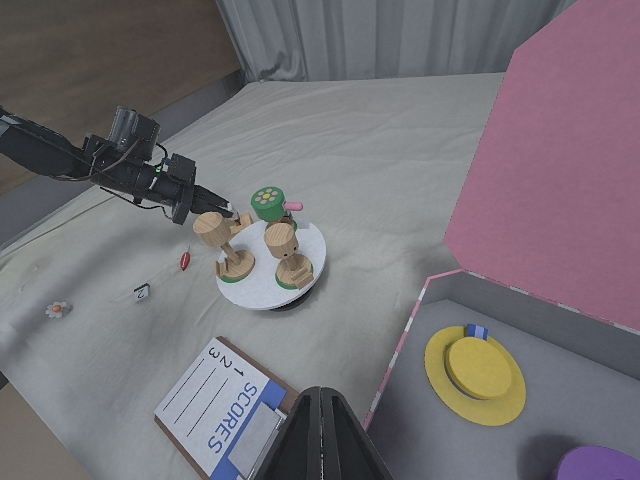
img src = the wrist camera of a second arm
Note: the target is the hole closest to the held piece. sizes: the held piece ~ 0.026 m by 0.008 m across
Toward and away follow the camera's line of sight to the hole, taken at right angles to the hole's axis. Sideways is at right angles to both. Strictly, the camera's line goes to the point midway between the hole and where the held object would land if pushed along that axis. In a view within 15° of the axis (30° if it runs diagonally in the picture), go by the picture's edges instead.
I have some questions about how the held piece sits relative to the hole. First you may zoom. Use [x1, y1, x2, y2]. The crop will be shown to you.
[180, 150, 280, 250]
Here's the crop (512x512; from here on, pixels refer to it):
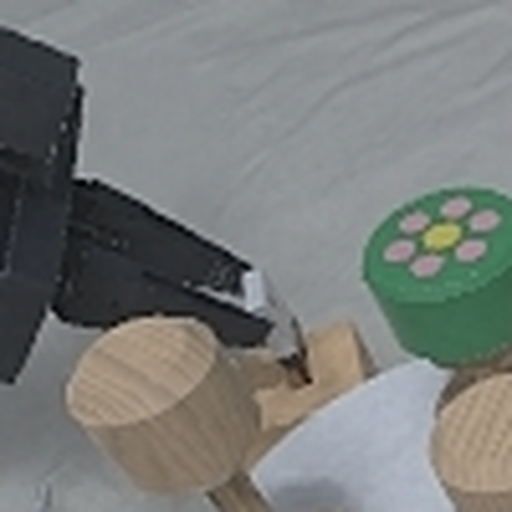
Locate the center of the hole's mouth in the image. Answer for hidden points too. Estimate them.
[297, 367]
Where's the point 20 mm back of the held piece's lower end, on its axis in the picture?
[271, 316]
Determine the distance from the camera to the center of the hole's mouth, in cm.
52.6 cm
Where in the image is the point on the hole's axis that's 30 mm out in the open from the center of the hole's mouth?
[265, 314]
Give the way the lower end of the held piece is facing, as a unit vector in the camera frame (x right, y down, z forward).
[0.21, 0.63, 0.75]
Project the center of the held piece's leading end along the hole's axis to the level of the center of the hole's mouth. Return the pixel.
[301, 361]
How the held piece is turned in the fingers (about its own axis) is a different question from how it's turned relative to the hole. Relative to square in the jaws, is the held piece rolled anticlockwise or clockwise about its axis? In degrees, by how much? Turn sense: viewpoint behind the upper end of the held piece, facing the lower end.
Unclear from this view: probably between 27.0° clockwise and 5.0° anticlockwise. I'd look again from closer, or from another side.
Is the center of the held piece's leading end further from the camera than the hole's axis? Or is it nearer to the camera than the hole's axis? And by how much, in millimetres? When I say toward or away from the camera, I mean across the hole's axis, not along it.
Can't tell exactly from this view: probably between 5.0 mm nearer and 10.0 mm further. A closer look or another angle would help.
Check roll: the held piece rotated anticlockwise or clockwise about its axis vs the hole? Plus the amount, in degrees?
Can't tell exactly from this view: somewhere between 20.0° clockwise and 11.0° anticlockwise. I'd look again from closer, or from another side.
